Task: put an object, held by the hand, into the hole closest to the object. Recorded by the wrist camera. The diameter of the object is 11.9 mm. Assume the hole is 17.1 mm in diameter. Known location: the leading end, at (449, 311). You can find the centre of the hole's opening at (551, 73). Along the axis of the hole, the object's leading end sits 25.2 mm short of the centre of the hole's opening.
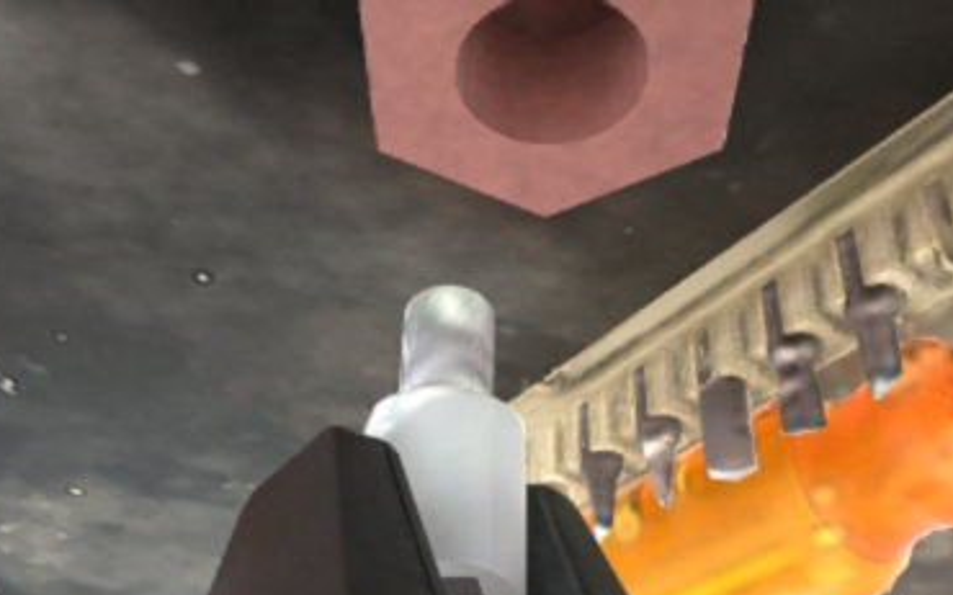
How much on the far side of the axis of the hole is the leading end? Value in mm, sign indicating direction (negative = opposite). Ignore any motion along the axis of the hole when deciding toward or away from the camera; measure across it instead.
2.0
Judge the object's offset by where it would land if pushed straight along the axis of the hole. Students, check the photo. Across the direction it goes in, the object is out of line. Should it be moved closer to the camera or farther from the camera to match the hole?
Closer
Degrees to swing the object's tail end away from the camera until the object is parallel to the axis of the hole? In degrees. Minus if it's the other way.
1
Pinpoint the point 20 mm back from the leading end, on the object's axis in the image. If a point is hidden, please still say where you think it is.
(439, 535)
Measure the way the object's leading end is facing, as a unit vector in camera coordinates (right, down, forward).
[0.05, -0.83, 0.56]
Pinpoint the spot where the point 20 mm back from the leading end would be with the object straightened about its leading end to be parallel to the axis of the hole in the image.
(437, 538)
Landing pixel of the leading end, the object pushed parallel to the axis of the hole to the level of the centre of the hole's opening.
(461, 90)
